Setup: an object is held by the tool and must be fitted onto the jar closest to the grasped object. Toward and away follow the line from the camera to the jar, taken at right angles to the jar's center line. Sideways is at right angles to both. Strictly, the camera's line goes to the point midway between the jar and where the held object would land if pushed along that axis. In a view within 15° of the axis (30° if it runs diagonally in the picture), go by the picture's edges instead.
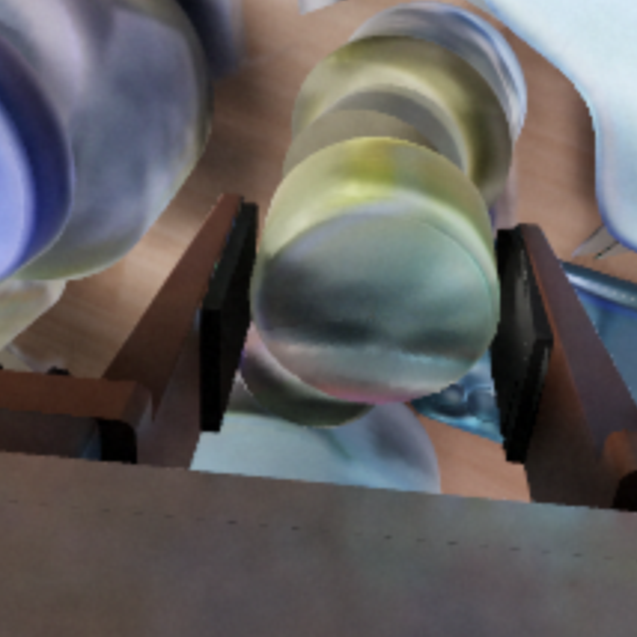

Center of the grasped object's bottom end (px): (378,243)
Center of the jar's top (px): (365,194)
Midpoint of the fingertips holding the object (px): (374,270)
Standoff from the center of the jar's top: 7.8 mm
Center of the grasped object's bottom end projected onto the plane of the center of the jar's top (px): (386,226)

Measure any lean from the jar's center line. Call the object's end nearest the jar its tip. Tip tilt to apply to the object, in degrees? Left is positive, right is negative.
-13.4°

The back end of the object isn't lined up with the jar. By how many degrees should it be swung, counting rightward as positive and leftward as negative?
-13.4°

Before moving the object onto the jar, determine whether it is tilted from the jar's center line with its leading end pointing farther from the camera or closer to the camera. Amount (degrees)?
0.2 deg closer

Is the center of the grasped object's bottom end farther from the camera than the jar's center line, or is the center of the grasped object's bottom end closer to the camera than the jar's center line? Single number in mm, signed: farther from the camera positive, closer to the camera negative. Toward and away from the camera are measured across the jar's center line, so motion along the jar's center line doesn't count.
4.4

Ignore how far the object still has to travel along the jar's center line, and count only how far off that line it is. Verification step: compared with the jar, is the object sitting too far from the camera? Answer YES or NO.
YES
